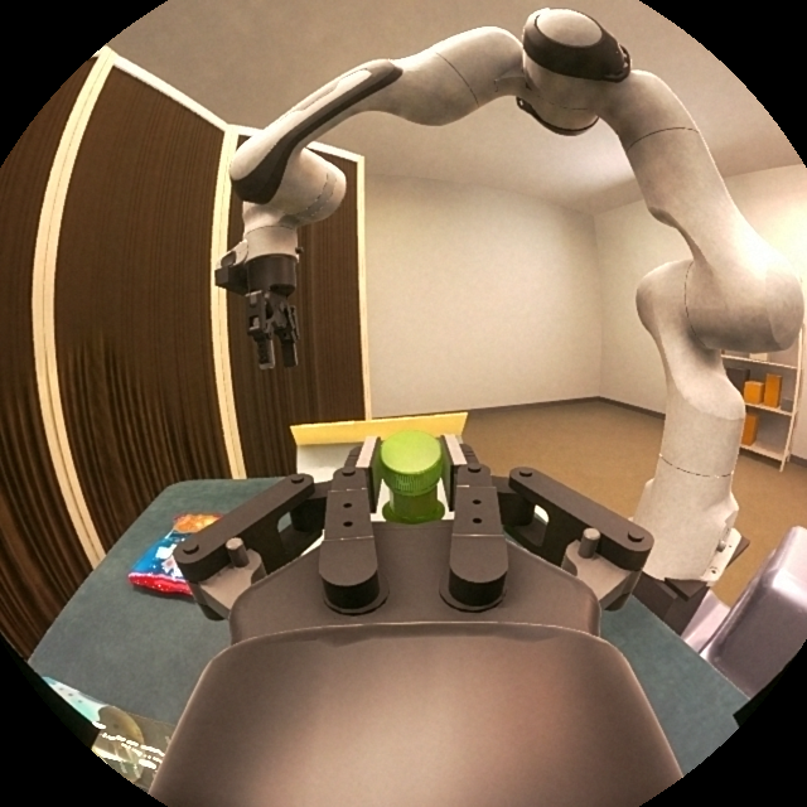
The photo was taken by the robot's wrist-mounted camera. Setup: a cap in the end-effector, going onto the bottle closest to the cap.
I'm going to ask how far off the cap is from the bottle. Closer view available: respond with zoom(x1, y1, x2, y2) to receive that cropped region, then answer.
zoom(350, 420, 480, 550)
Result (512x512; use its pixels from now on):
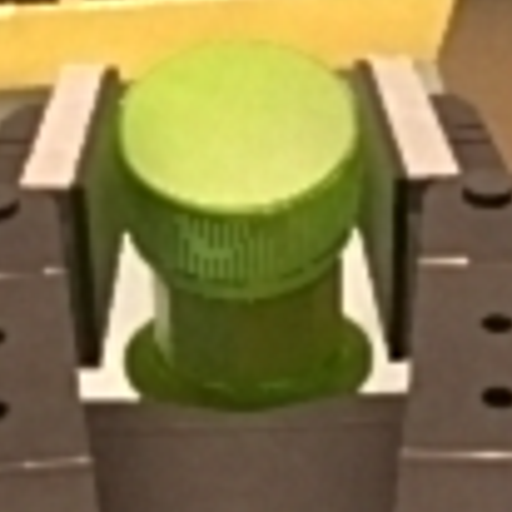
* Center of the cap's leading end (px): (240, 203)
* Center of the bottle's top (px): (246, 259)
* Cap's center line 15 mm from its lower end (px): (237, 123)
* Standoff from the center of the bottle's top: 8 mm
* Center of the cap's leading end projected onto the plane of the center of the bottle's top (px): (242, 259)
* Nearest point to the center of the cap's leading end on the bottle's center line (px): (244, 203)
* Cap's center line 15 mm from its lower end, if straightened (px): (237, 92)
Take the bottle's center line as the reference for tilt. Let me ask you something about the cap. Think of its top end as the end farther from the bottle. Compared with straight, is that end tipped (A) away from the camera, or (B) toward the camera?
B
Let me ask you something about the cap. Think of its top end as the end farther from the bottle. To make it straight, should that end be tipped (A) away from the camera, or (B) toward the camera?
A
